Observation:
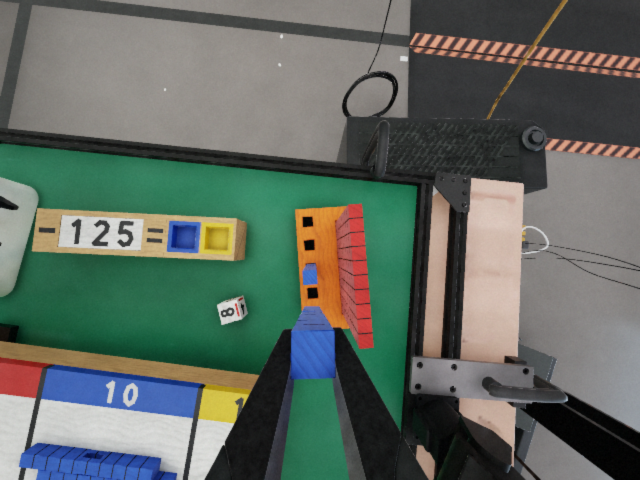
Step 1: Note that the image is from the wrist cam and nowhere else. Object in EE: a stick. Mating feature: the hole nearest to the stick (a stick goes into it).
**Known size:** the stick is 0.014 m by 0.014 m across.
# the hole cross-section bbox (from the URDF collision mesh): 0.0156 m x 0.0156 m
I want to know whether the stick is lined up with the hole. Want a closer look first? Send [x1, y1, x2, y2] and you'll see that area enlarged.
[250, 260, 350, 360]
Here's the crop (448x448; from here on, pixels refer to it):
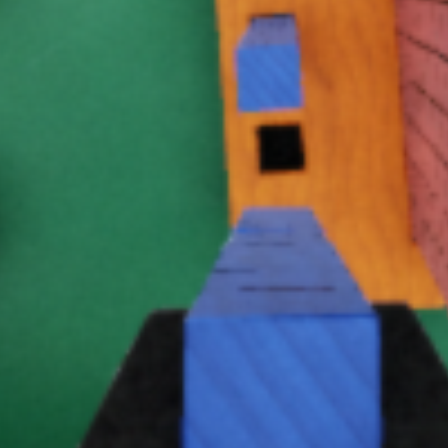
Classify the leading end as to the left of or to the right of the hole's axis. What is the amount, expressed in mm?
0 mm
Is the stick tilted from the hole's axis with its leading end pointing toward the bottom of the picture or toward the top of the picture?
down
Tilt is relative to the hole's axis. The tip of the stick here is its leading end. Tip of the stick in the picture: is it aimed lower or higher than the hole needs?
lower
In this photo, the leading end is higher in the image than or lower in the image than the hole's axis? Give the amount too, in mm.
higher, 3 mm
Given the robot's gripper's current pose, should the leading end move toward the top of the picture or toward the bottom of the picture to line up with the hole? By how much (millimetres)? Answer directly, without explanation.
down, 3 mm
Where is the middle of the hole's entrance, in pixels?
[280, 148]
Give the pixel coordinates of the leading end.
[277, 242]
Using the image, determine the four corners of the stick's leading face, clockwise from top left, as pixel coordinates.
[243, 207], [310, 206], [311, 276], [243, 278]
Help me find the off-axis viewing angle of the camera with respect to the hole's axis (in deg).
10.2°
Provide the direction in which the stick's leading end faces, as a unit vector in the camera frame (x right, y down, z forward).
[-0.04, 0.24, 0.97]
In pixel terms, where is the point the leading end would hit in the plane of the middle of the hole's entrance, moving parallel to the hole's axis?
[280, 139]
